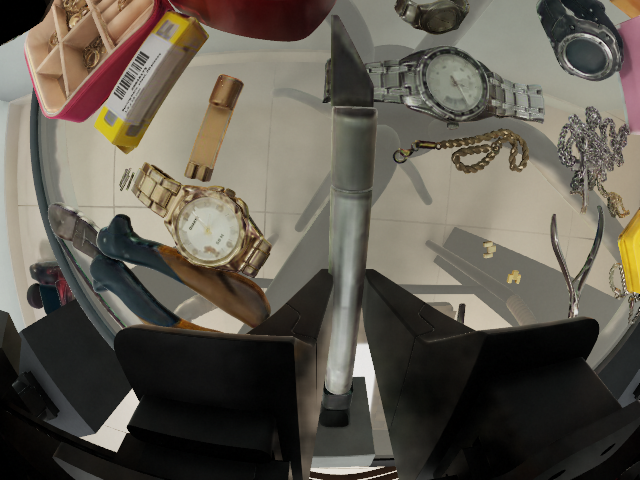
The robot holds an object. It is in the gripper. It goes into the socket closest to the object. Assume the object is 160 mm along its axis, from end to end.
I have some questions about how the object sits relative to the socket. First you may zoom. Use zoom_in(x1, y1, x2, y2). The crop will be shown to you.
zoom_in(270, 310, 410, 450)
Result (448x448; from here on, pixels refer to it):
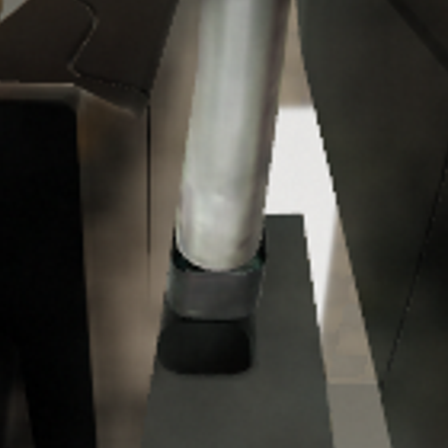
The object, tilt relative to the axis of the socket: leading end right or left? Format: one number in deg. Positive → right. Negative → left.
+1
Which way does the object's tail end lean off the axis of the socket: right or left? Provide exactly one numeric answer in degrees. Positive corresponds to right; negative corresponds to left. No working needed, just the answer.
-1
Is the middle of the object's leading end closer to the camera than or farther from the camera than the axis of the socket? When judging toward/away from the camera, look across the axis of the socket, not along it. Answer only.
Closer
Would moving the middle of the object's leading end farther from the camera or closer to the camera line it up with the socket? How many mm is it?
Farther, 2.2 mm
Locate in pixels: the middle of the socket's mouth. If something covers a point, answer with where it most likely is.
[206, 335]
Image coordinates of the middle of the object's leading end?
[213, 287]
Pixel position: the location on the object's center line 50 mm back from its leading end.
[231, 72]
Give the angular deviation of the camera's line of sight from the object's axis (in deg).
33°
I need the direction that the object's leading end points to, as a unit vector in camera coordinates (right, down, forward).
[-0.01, 0.89, 0.46]
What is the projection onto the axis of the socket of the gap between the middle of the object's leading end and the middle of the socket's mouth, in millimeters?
21.0 mm
